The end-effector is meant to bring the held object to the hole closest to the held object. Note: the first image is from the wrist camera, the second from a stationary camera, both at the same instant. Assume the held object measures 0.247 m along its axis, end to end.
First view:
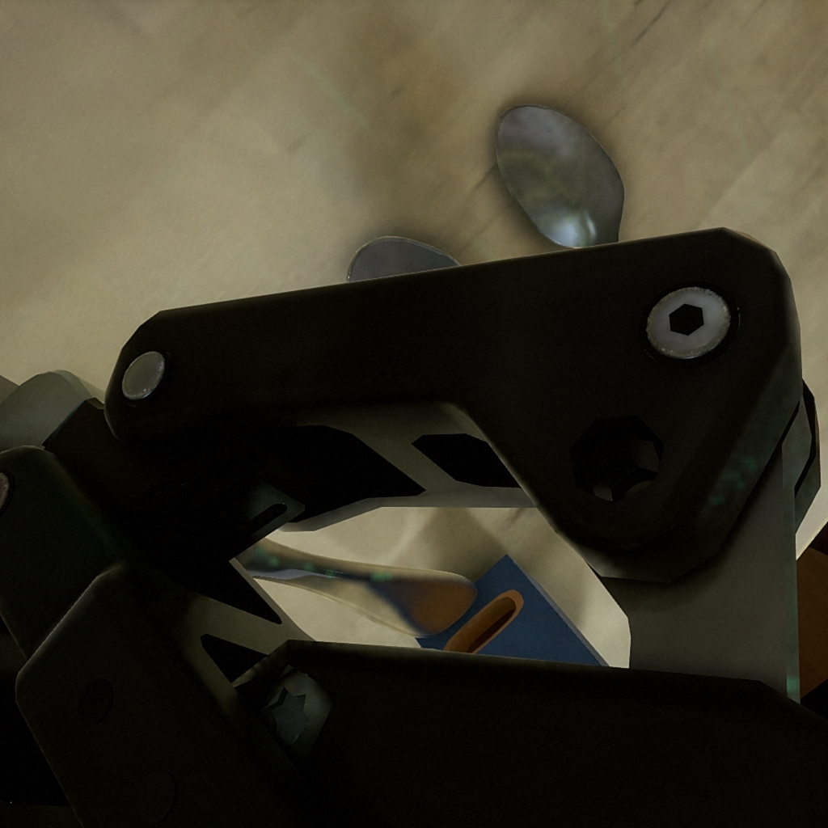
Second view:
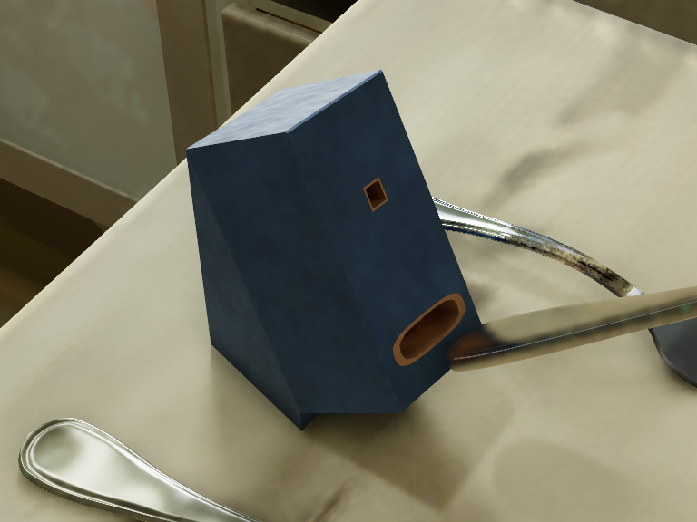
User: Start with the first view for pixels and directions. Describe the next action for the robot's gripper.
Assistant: Swing the held object's back end 8° up in the image, pivoting on its leading end. Move the held object 6.8 mm right and 5.0 mm down in the image. Then push it straight in.
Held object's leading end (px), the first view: (457, 611)
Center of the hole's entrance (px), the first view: (482, 627)
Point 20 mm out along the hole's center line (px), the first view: (459, 612)
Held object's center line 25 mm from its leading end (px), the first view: (424, 603)
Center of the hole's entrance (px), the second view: (429, 328)
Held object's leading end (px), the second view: (454, 350)
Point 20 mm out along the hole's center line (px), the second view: (488, 326)
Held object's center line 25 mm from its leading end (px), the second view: (531, 334)
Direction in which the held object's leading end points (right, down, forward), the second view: [-0.73, 0.20, 0.66]
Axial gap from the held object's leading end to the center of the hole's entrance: 3.0 mm
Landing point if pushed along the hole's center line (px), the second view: (446, 350)
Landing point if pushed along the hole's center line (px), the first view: (461, 613)
